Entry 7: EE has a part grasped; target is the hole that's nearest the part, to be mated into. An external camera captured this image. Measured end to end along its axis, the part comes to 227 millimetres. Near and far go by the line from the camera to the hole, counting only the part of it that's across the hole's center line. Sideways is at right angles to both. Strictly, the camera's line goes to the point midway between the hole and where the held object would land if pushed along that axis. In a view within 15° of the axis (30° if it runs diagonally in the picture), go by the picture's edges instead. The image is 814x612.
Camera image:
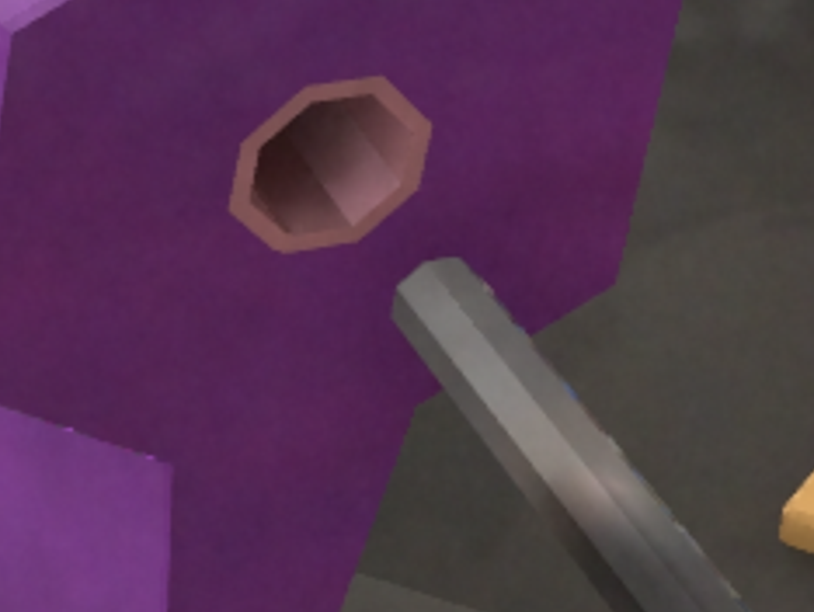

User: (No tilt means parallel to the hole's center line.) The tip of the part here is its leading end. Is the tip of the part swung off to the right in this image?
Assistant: No.
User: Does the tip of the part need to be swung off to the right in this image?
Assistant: Yes.
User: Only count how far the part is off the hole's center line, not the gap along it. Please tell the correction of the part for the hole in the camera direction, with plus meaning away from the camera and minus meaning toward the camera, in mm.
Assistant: -2.2 mm
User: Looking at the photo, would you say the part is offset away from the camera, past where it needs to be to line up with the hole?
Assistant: Yes
